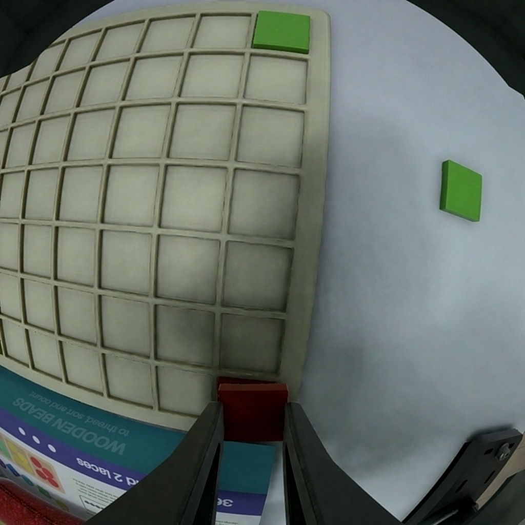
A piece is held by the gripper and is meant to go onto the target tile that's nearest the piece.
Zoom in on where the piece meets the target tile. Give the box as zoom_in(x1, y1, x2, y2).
zoom_in(170, 300, 330, 460)
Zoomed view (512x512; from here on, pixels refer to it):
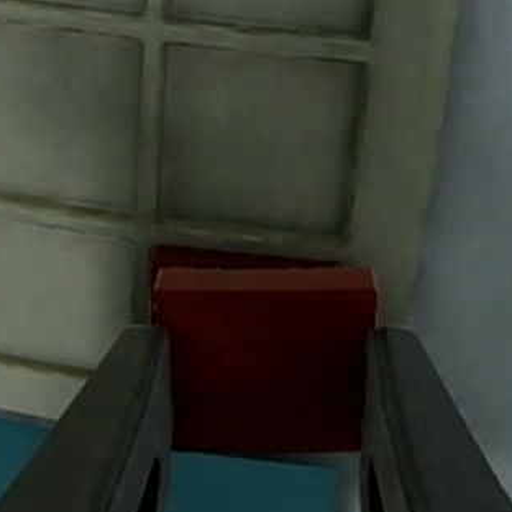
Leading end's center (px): (268, 353)
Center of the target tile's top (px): (240, 342)
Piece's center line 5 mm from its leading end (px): (267, 376)
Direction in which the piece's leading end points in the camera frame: [-0.02, -0.06, 1.00]
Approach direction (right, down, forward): [-0.01, -0.09, 1.00]
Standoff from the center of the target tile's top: 12 mm
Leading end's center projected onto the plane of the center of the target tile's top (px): (269, 303)

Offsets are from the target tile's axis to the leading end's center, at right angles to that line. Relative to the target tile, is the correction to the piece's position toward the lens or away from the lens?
Away from the lens

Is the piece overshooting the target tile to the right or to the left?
right

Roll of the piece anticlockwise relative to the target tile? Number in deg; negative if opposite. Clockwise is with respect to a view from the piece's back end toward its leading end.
5

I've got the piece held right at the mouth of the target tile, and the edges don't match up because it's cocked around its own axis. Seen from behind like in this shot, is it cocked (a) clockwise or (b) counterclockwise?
b

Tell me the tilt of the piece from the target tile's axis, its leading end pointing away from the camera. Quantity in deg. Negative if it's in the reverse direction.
2

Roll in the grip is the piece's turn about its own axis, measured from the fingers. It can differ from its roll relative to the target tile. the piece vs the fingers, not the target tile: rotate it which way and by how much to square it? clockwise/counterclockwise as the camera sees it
clockwise, 2°

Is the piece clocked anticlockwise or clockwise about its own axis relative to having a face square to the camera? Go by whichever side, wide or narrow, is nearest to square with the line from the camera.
Anticlockwise
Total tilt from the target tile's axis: 2°
